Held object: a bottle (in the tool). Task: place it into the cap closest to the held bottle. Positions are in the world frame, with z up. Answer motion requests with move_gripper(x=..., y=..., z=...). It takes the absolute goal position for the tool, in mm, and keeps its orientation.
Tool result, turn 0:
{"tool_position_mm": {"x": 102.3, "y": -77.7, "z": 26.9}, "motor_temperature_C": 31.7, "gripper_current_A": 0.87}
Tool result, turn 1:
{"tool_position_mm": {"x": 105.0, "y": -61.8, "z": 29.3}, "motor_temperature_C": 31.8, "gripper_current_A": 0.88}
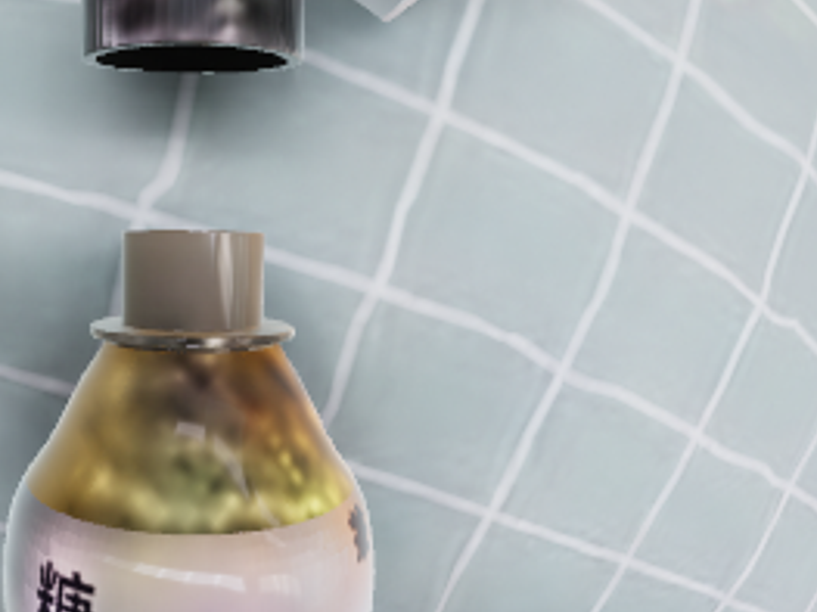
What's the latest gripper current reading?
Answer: 0.88 A
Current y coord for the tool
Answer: -61.8 mm
